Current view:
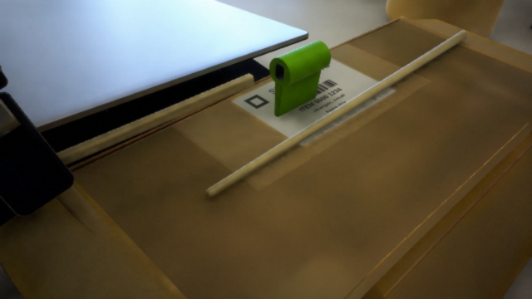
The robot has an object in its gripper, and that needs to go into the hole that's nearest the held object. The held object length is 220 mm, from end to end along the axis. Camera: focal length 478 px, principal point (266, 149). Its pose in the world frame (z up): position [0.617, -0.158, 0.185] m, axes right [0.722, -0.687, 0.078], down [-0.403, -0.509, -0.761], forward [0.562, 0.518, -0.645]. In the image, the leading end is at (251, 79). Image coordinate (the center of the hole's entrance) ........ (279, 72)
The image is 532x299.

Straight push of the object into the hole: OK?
Not yet. Tilt the object's rear end 10° closer to the camera, pivoting on its leading end. Move the object 2.0 mm down in the image and 4.2 mm farther from the camera. Then push it straight in.
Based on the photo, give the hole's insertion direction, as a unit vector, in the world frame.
[1.00, 0.00, 0.00]
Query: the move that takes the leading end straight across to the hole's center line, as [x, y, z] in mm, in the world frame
[0.0, 1.8, -4.3]
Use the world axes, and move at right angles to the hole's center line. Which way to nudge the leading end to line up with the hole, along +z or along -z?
-z
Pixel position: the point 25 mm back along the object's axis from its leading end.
(200, 100)
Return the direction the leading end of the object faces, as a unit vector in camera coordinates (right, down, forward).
[0.82, -0.40, 0.41]
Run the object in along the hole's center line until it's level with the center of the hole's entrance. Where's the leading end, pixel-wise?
(283, 65)
